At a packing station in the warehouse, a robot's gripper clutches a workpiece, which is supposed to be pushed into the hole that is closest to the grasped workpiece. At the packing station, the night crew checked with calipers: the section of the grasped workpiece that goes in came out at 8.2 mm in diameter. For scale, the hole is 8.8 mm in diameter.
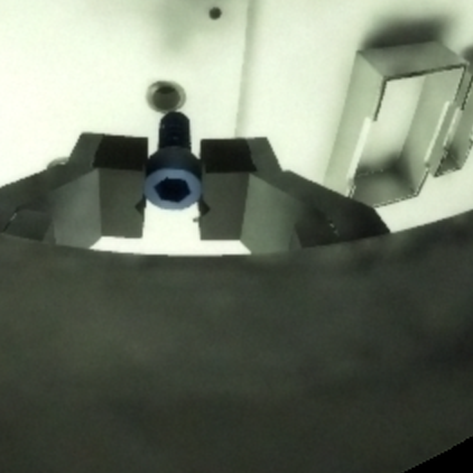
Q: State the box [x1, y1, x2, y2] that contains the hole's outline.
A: [151, 86, 180, 109]

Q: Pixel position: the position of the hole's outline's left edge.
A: (151, 99)

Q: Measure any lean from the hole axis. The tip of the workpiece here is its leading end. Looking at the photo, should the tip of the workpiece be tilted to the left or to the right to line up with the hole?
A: To the left.

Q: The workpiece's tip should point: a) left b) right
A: a

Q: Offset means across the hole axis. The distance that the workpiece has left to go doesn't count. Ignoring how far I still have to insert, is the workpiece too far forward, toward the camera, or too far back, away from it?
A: It's too far forward.

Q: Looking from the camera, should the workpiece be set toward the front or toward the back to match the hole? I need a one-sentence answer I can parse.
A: It should be set toward the back.

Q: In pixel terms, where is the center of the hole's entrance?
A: (166, 98)

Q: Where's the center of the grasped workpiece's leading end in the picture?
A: (174, 123)

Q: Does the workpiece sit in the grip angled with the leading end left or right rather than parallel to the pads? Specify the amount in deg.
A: right, 1°

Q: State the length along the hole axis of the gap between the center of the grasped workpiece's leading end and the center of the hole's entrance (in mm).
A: 19 mm

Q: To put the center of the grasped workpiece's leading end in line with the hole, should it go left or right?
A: left

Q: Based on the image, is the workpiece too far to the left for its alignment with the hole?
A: No

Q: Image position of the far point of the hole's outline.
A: (167, 109)

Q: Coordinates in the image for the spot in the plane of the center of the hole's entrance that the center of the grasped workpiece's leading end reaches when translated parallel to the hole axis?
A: (171, 86)

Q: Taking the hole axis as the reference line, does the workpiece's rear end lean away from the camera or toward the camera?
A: toward

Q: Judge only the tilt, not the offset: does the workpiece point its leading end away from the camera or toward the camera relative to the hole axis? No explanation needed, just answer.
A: away

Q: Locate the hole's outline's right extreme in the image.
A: (180, 97)

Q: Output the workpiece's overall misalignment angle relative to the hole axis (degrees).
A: 7°
